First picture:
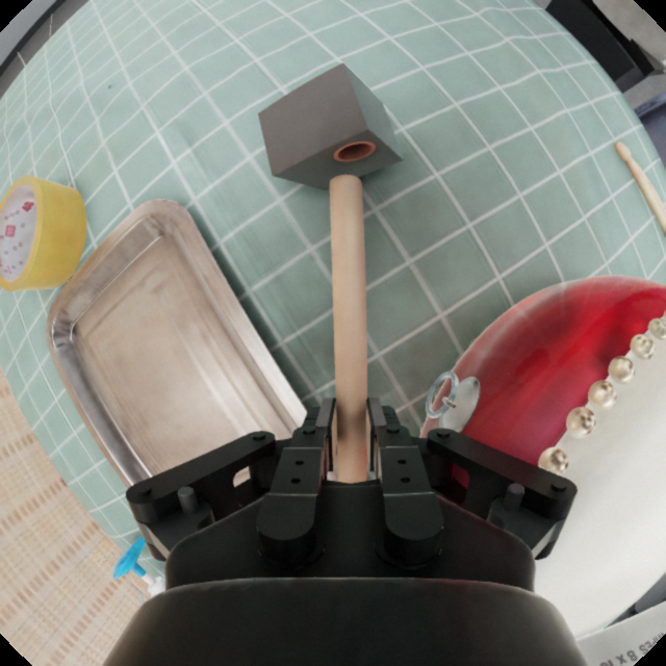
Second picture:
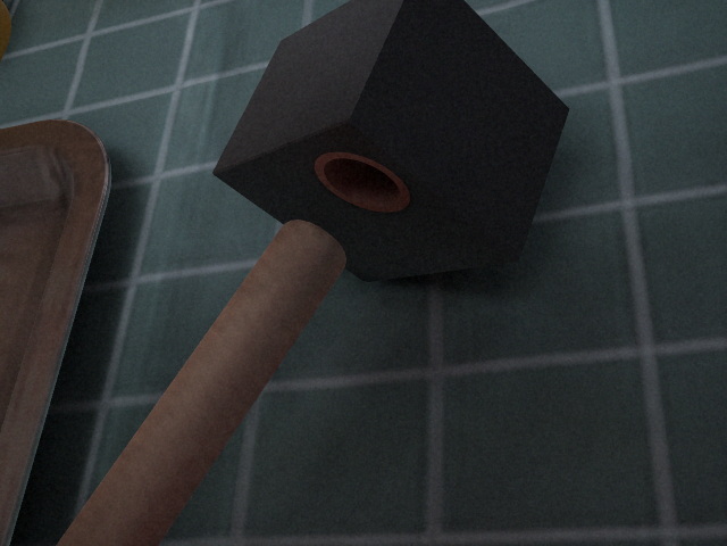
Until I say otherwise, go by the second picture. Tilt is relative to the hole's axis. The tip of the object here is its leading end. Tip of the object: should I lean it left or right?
Left.

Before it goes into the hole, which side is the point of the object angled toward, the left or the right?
It's angled toward the right.

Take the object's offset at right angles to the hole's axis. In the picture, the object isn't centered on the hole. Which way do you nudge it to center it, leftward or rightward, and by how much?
Rightward, 3 mm

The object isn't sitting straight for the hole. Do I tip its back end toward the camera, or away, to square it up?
Toward

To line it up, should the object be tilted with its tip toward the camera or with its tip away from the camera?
Tilt it 7° with its tip away from the camera.

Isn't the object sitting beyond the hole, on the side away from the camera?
Yes

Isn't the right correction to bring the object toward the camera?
Yes
